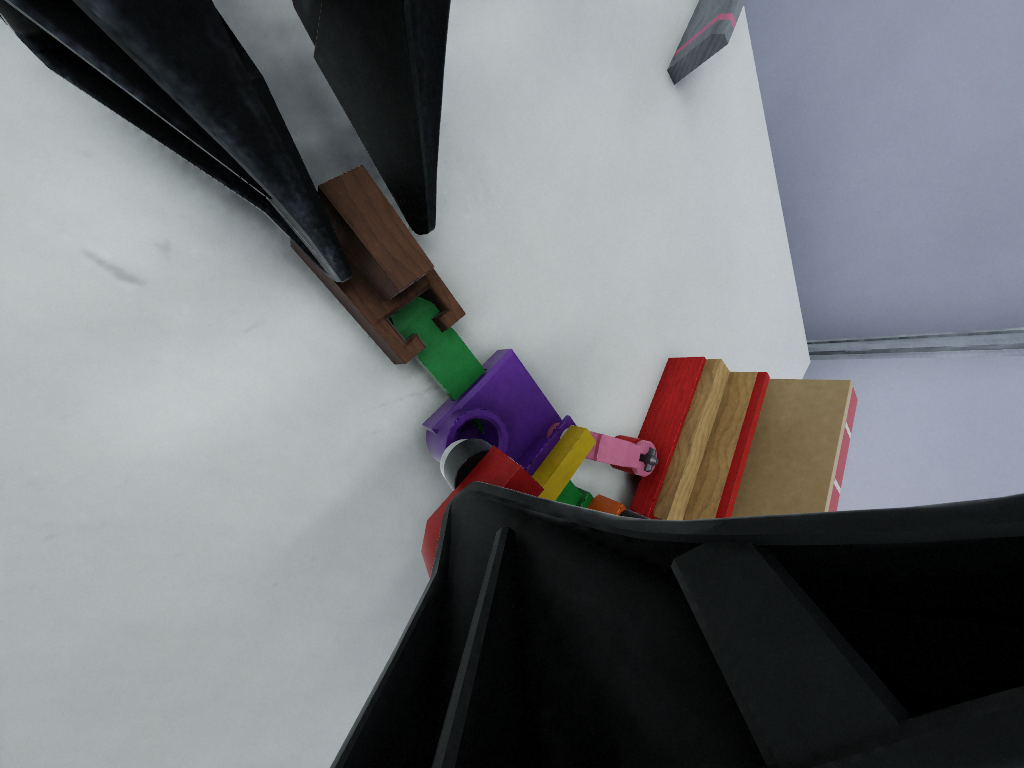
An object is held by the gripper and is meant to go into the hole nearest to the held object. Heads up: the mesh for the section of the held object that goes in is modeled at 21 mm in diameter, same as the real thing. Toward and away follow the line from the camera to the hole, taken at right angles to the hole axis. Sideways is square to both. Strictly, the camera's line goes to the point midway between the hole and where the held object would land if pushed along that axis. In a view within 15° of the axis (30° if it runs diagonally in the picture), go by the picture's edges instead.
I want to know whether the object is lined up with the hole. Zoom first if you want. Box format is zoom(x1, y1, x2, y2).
zoom(390, 370, 560, 540)
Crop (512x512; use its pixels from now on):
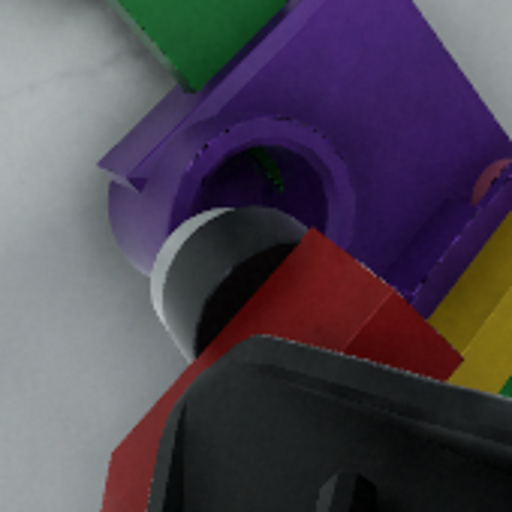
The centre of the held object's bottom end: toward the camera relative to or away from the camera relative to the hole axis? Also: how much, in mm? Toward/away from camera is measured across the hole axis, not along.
Toward, 6 mm
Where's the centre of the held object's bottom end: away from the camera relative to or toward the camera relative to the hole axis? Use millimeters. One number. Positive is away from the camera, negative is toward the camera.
-6
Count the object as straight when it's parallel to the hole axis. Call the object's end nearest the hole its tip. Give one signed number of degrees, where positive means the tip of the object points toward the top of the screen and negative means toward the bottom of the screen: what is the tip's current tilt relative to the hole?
8
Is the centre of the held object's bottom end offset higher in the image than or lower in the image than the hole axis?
Lower
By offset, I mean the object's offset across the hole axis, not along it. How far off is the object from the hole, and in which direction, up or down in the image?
10 mm down
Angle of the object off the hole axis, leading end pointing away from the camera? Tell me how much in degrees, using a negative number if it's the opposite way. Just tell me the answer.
3
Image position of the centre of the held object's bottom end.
[215, 271]
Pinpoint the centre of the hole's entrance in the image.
[267, 222]
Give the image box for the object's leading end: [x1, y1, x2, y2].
[149, 206, 278, 335]
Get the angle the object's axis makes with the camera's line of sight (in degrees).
27 deg
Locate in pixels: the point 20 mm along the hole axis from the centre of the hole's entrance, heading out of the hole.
[331, 248]
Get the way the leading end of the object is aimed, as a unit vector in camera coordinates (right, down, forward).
[-0.44, -0.13, 0.89]
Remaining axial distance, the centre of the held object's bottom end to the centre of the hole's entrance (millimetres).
4 mm
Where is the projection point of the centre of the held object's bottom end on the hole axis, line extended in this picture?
[277, 226]
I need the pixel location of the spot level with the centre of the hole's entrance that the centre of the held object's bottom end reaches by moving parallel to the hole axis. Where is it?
[206, 265]
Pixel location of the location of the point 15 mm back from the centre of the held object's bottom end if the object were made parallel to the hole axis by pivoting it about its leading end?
[261, 296]
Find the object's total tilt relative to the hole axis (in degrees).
9 deg
